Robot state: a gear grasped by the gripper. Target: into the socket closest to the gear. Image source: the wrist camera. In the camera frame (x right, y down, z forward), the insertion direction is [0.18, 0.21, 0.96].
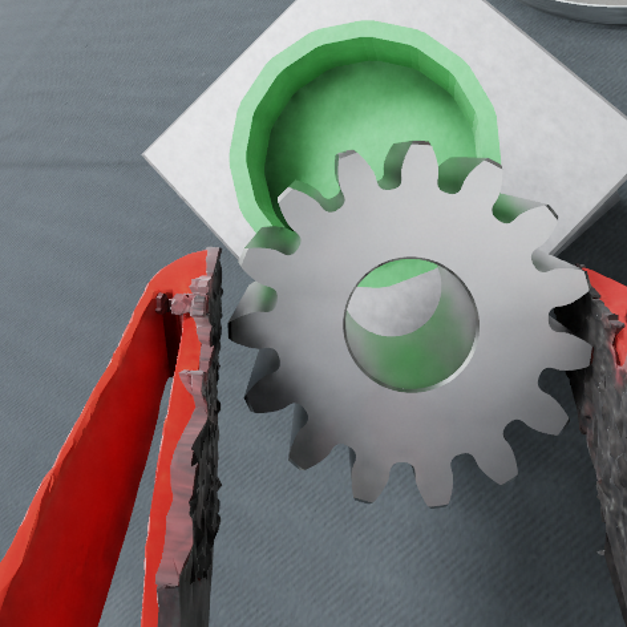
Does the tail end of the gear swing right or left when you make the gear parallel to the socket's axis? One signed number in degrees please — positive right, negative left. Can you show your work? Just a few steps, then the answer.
Leading end at [390, 285]
20 mm back along its center line: [405, 314]
If it were straight, that would be at [380, 284]
The difference has a component of 24.4 px right
At about 8.15 px/mm, that's 24.4 / 8.15 = 3.0 mm
Its tail end leans asin(3.0 / 20) = 9° that way, so its leading end points left
=> -9

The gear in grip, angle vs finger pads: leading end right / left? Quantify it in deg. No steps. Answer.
0°

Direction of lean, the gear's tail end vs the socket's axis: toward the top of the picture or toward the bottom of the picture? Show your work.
Leading end at [390, 285]
20 mm back along its center line: [405, 314]
If it were straight, that would be at [380, 284]
The difference has a component of 30.1 px toward the bottom of the picture
At about 8.32 px/mm, that's 30.1 / 8.32 = 3.6 mm
Its tail end leans asin(3.6 / 20) = 10° that way, so its leading end points toward the top of the picture
=> Down

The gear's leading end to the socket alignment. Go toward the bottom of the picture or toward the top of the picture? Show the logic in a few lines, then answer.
Leading end at [390, 285], socket at [360, 149]
Gap along the axis ≈ 21.6 mm
Pushed straight in, it lands at [398, 286]
Its miss has a component of 137.6 px toward the bottom of the picture
Scale that way ≈ 5.5 px/mm
Offset = 137.6 / 5.5 = 25.0 mm
=> Up

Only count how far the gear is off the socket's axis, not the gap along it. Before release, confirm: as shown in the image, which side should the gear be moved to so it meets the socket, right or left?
Left

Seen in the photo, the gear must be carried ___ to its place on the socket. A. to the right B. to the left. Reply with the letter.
B
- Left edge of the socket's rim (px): [245, 153]
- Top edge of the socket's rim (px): [358, 36]
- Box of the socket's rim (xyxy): [246, 38, 480, 268]
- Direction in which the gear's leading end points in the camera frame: [0.03, 0.03, 1.00]
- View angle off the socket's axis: 12°
